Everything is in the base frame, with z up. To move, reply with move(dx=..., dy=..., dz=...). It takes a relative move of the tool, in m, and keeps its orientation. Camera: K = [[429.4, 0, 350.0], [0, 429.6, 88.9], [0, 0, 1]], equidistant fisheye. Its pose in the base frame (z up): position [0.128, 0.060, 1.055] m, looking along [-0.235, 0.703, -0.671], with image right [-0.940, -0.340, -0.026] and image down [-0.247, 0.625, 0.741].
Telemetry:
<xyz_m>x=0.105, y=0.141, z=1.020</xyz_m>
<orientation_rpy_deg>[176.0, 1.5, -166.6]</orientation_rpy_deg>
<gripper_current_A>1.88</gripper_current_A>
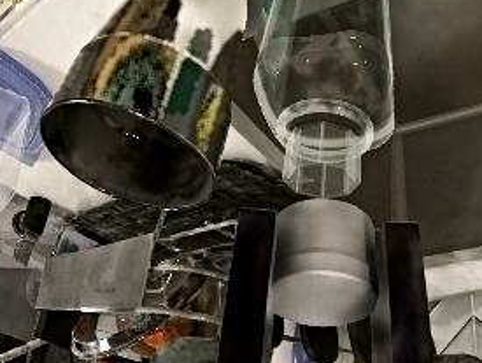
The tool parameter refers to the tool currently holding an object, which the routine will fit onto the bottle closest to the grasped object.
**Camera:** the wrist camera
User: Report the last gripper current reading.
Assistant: 1.88 A

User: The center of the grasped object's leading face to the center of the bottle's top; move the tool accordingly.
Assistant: move(dx=0.002, dy=-0.004, dz=-0.011)

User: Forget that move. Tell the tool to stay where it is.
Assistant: move(dx=0.000, dy=0.000, dz=0.000)
